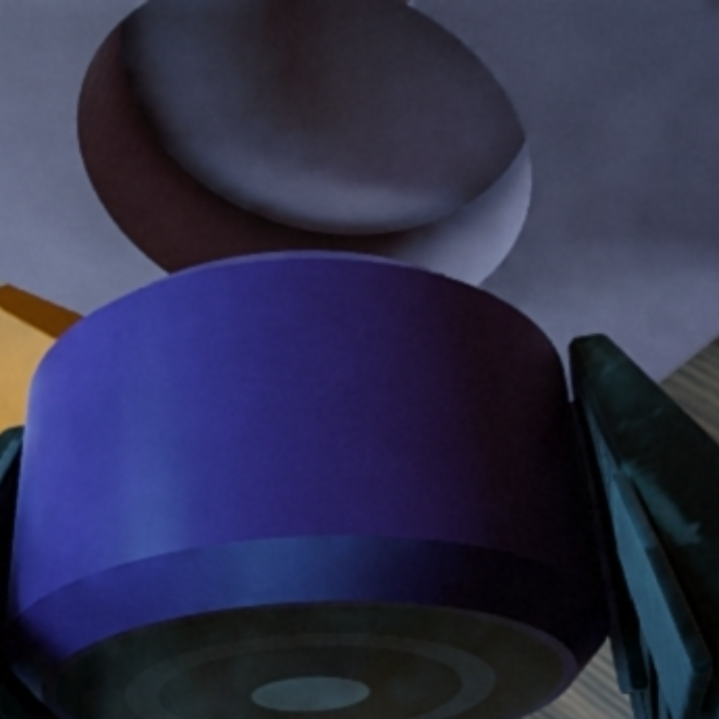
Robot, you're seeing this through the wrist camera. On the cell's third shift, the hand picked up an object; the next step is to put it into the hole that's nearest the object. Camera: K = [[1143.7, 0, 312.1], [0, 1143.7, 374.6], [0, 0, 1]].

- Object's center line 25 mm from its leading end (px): (309, 668)
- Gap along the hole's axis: 28.8 mm

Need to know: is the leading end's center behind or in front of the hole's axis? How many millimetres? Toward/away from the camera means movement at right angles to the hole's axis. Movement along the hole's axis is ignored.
In front, 2.1 mm
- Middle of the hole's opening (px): (299, 176)
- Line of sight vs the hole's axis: 43.0°
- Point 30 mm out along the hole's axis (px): (237, 400)

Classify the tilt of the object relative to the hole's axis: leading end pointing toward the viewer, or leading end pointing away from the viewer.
Toward

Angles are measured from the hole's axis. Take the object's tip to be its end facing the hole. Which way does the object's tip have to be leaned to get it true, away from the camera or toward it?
Away
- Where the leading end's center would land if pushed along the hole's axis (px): (348, 173)
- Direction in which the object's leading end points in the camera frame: [-0.04, -0.85, 0.52]
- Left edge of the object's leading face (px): (48, 378)
